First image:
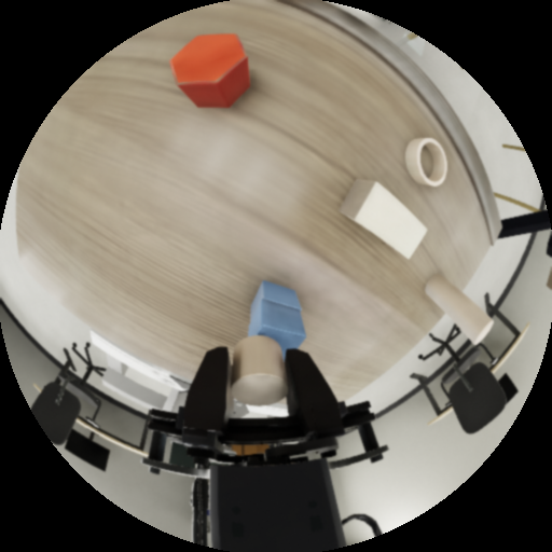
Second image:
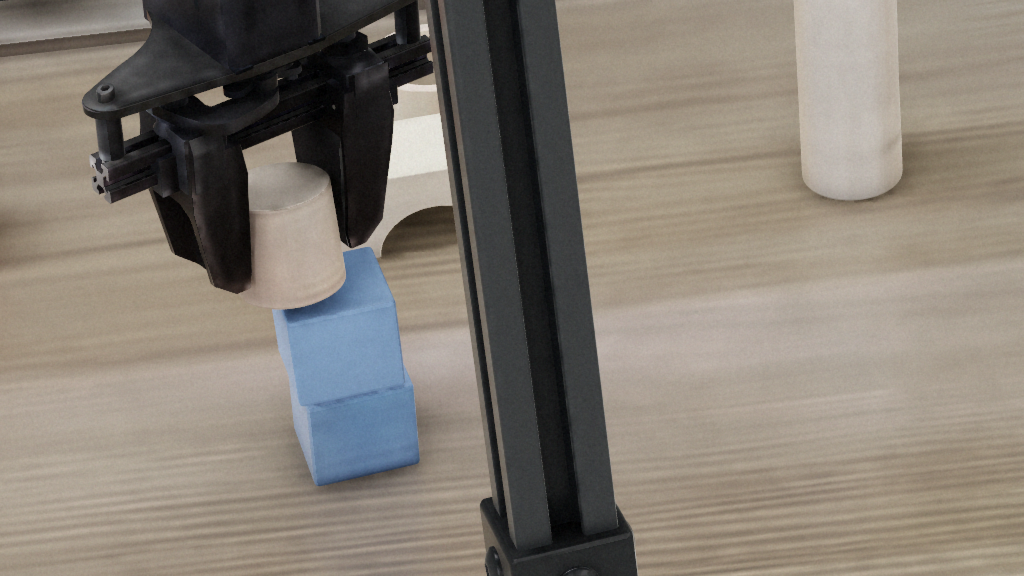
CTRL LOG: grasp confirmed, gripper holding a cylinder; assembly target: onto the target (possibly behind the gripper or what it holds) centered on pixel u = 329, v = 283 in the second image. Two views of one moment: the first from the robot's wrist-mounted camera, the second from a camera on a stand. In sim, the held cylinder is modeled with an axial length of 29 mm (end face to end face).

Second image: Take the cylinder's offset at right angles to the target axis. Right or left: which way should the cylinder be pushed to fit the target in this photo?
It should be pushed to the right.
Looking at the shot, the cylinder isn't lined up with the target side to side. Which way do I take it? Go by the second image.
Right
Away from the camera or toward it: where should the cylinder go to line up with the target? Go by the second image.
Away from it
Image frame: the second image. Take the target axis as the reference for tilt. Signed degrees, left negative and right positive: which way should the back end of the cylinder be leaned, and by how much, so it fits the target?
+3°
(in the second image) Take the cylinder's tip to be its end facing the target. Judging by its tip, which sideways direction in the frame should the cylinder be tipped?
Left
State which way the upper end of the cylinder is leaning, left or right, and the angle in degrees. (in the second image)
Left, 3 degrees
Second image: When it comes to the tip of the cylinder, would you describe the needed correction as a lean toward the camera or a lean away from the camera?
Away
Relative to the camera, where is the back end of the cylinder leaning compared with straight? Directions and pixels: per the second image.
Away from the camera
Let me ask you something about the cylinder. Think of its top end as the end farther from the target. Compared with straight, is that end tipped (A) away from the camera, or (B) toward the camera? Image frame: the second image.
A
